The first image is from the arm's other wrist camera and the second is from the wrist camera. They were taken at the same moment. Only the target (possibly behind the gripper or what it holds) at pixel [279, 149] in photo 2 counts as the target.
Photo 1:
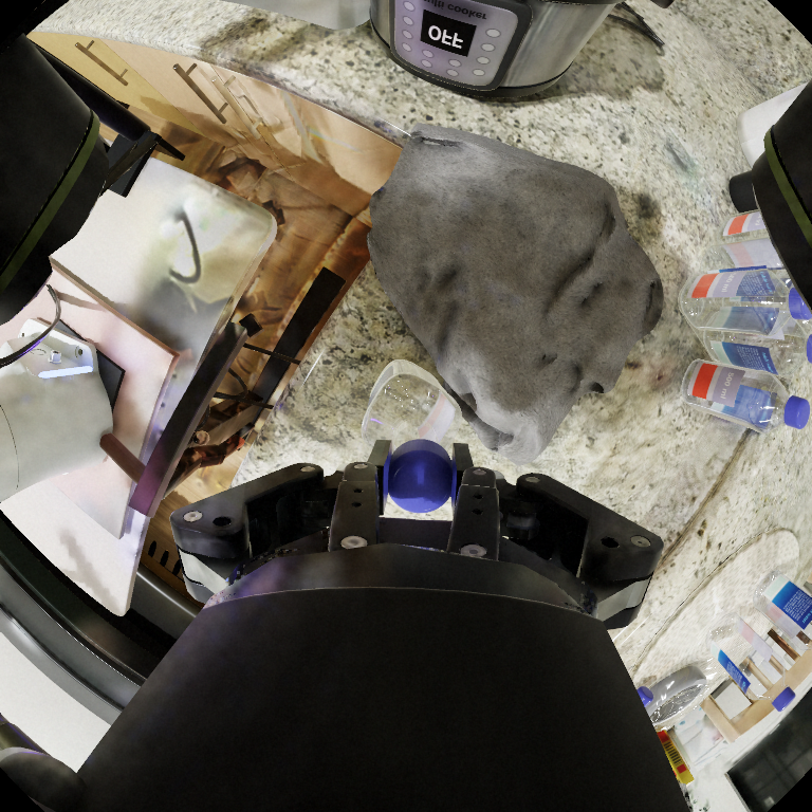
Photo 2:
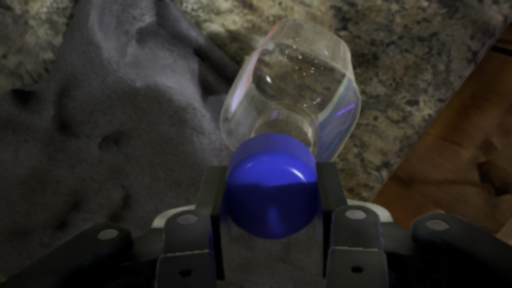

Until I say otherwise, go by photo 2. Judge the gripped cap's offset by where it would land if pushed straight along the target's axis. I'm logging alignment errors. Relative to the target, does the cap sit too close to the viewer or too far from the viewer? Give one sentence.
It sits too close to the viewer.
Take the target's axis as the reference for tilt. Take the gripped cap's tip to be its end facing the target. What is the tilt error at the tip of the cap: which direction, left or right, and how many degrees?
Left, 5°
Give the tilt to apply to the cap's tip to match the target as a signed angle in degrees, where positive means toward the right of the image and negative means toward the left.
+5°
